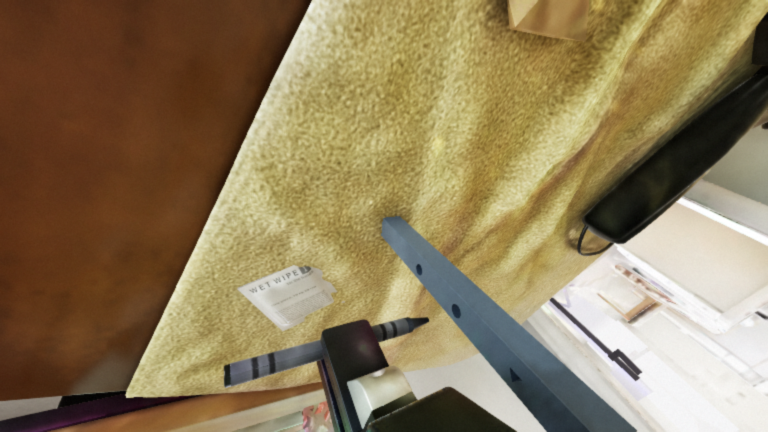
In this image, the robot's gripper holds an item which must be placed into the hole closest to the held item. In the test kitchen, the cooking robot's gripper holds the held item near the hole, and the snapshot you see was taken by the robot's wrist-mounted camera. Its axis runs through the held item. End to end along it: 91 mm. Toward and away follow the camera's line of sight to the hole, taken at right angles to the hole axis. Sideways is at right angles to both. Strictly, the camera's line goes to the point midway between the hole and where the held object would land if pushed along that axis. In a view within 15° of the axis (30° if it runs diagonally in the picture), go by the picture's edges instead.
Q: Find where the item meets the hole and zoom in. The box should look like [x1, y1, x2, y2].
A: [380, 250, 480, 350]
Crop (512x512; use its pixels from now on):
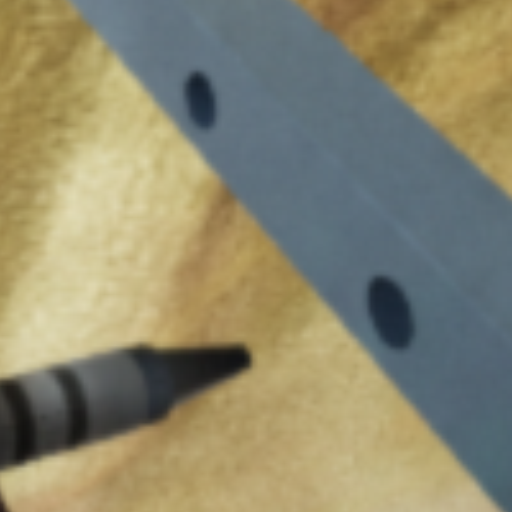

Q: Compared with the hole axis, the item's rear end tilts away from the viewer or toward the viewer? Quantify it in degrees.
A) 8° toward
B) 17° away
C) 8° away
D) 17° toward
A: A

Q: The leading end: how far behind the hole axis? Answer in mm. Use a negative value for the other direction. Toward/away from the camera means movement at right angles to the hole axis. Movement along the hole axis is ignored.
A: -0.1

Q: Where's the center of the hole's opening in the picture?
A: (389, 312)

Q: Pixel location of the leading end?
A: (246, 355)

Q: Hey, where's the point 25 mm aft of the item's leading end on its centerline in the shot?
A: (35, 415)

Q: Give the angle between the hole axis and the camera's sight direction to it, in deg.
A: 56°

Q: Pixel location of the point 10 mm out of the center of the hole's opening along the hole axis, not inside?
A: (312, 335)

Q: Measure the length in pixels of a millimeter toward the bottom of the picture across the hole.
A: 10.1

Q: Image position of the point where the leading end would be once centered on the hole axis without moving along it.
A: (246, 354)

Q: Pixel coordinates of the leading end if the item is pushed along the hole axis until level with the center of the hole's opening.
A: (390, 313)
